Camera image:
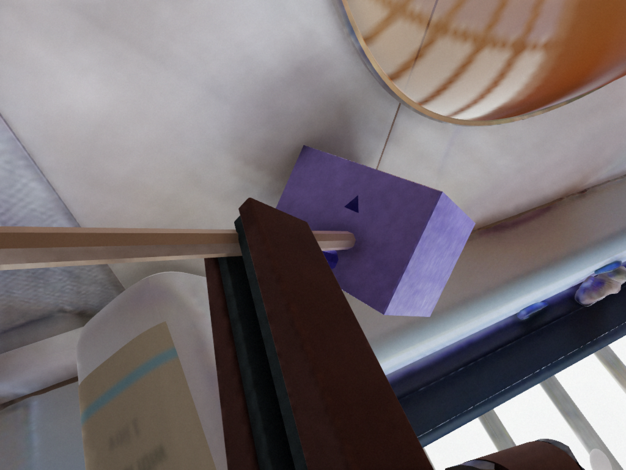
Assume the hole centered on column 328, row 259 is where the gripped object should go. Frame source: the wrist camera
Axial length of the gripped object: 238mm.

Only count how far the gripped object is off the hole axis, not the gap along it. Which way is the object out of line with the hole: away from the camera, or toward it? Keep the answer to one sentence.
It is out of line toward the camera.
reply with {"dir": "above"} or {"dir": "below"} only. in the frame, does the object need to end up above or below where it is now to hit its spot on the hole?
{"dir": "below"}
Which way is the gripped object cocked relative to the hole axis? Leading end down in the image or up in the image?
up
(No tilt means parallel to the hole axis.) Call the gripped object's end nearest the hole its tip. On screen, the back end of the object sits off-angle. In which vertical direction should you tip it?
Up
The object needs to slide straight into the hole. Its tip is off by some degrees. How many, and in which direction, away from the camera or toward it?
5.1 degrees, away from the camera.
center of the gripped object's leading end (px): [347, 240]
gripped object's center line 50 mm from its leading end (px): [260, 242]
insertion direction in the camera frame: [0.56, 0.19, 0.81]
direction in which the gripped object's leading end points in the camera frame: [0.53, 0.00, 0.85]
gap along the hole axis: 3.5 mm
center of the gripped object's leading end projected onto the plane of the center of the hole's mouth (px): [352, 241]
